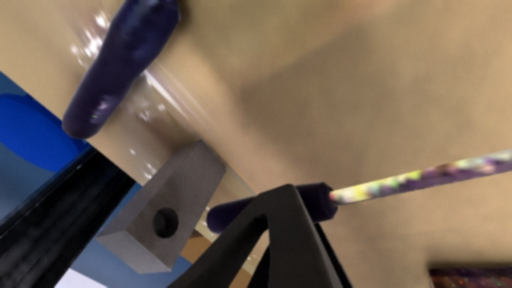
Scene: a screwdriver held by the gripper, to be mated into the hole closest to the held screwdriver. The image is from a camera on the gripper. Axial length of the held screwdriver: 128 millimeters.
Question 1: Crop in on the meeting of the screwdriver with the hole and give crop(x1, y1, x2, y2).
crop(130, 158, 260, 288)
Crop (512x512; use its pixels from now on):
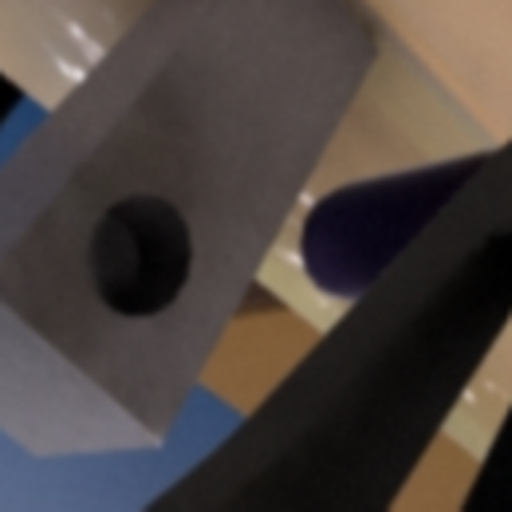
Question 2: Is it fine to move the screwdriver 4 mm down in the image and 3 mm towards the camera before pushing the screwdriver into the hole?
No. That move goes the wrong way. Tilt the screwdriver's rear end 5.1° away from the camera, pivoting on its leading end. Move the screwdriver 4 mm up in the image and 3 mm towards the camera. Then guide it straight in.
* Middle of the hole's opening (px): (142, 253)
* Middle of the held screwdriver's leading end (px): (334, 245)
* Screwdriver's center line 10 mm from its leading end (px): (395, 233)
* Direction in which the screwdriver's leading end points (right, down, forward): [-0.77, 0.32, 0.55]
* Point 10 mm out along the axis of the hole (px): (192, 241)
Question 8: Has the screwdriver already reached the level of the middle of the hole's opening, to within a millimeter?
No
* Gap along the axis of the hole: 31 mm
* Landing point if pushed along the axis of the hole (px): (165, 282)
